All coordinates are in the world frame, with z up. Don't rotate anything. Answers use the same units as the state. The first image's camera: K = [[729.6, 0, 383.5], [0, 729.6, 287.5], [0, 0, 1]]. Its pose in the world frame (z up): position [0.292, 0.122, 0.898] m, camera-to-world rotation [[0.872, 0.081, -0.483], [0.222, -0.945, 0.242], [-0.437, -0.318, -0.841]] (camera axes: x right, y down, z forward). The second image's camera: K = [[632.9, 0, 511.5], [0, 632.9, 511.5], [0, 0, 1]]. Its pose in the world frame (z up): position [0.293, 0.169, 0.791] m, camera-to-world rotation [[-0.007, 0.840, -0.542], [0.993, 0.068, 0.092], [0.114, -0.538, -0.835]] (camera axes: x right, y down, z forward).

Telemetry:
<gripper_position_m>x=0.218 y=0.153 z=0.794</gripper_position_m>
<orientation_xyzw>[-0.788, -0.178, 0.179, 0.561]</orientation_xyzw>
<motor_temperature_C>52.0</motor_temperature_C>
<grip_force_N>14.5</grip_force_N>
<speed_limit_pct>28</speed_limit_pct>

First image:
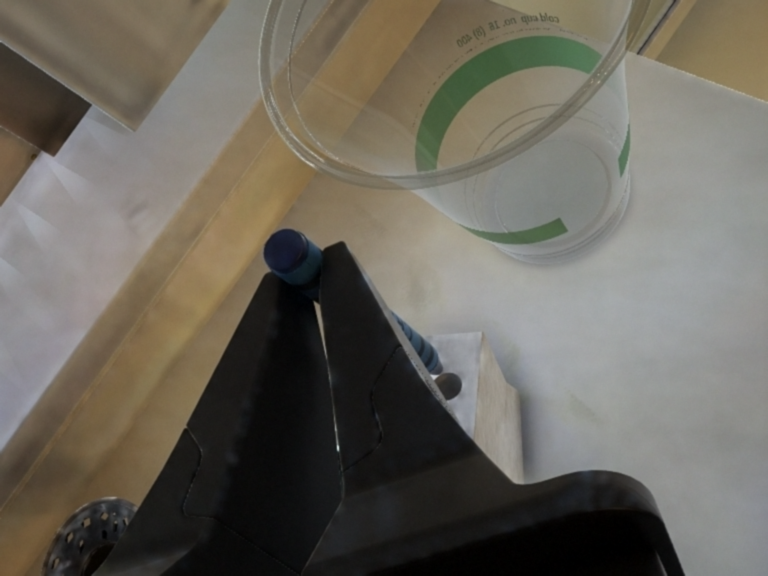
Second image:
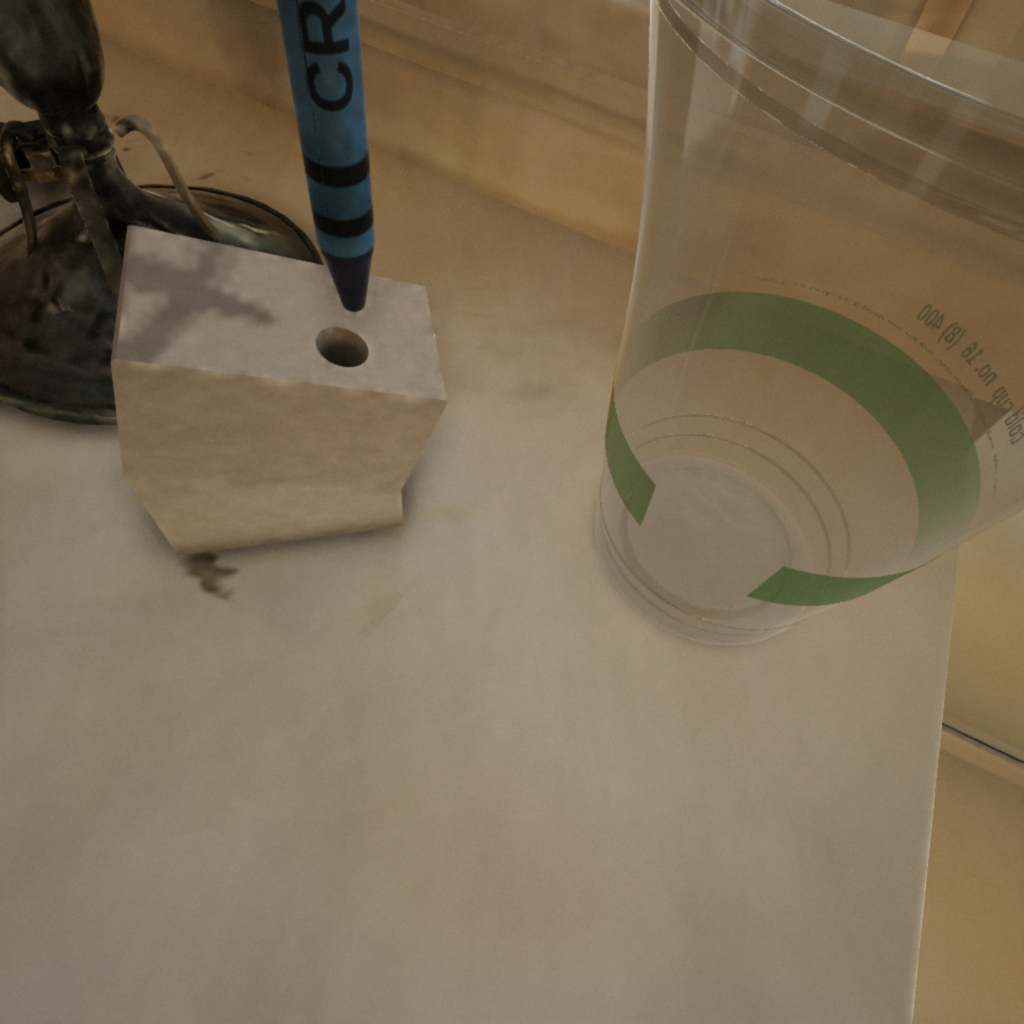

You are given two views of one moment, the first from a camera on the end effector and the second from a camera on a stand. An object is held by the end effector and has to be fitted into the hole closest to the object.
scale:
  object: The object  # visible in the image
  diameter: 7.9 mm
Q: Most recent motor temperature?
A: 52.0 C
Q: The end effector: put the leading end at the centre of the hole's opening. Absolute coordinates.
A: x=0.218 y=0.150 z=0.785
